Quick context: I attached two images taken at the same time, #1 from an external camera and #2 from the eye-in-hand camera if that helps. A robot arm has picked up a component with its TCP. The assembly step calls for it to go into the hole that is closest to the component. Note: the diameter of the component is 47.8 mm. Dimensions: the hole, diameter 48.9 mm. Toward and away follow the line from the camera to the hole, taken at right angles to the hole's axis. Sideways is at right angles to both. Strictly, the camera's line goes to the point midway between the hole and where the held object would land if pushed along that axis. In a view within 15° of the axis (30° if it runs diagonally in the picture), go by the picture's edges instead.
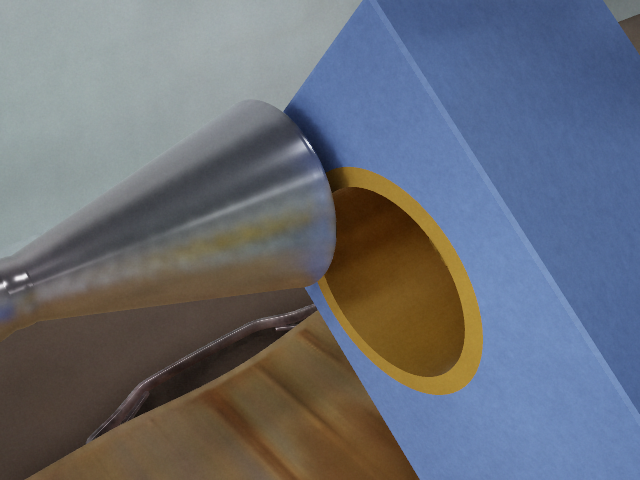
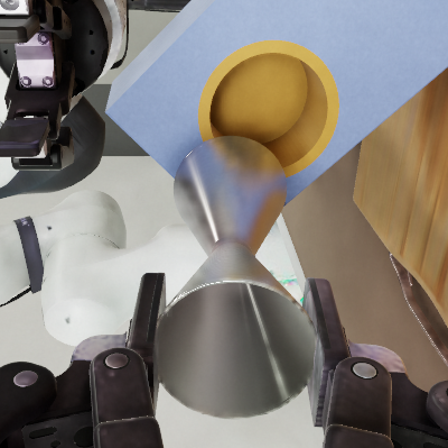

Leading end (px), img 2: [229, 190]
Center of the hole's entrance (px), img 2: [268, 114]
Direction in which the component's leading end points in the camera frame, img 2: [0.04, -0.44, 0.90]
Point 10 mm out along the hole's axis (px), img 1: [351, 304]
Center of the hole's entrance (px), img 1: [383, 284]
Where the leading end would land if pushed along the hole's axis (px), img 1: [295, 184]
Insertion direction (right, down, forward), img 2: [-0.07, -0.47, 0.88]
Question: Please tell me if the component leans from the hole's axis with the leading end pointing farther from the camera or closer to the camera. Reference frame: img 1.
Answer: Farther
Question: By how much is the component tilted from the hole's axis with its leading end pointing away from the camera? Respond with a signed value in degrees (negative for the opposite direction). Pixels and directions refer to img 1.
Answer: 5
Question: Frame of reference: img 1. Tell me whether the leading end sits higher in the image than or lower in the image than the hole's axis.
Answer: Higher
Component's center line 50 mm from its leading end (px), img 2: [231, 241]
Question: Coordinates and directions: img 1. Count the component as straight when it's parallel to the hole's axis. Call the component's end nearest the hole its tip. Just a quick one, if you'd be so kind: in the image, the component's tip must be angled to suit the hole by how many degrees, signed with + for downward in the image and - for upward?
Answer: -4°
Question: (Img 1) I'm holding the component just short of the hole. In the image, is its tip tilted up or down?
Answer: Down
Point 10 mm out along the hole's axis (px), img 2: [273, 121]
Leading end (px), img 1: [271, 195]
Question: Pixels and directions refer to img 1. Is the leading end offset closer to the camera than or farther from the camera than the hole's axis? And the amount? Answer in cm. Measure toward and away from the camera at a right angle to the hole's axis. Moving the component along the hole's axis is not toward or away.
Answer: Farther, 1.38 cm
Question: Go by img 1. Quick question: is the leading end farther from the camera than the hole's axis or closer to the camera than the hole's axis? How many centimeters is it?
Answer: Farther, 1.38 cm
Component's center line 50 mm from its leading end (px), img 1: [79, 268]
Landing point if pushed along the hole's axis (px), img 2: [227, 184]
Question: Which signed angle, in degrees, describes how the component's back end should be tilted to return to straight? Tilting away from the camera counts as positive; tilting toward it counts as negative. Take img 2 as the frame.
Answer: +4°
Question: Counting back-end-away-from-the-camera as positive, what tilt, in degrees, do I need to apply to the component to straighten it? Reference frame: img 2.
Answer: 4 degrees
